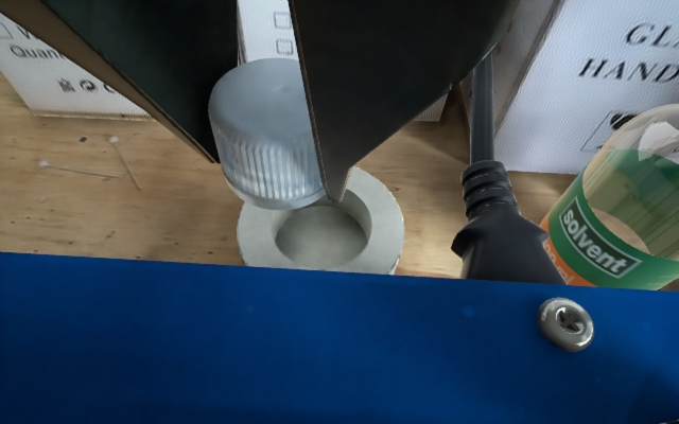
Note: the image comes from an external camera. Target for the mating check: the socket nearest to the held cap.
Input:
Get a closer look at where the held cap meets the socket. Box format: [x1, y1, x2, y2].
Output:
[90, 0, 380, 290]
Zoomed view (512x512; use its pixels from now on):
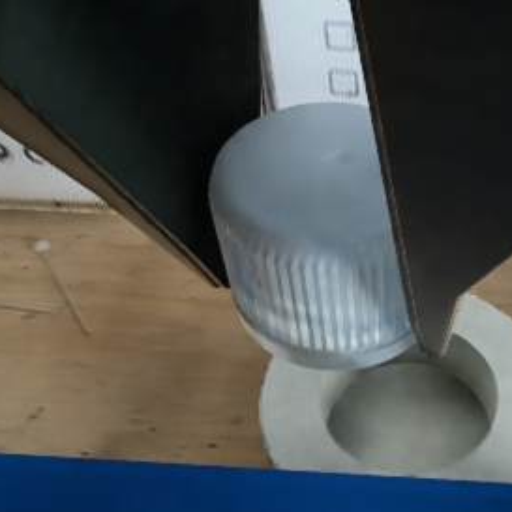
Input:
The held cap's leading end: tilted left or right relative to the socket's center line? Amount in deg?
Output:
Left, 1°
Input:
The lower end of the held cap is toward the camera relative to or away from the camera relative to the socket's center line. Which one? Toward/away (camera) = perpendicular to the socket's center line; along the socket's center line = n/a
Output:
Away
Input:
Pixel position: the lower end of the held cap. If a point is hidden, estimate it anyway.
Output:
(339, 288)
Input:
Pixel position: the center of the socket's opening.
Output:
(408, 392)
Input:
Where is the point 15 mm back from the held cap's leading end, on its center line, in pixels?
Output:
(332, 216)
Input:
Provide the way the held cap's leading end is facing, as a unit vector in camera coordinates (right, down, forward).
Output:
[-0.05, 0.57, 0.82]
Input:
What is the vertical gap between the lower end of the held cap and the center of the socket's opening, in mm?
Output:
28.7 mm
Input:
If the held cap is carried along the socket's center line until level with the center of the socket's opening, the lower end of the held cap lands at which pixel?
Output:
(350, 386)
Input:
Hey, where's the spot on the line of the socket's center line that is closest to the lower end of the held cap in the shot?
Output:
(409, 295)
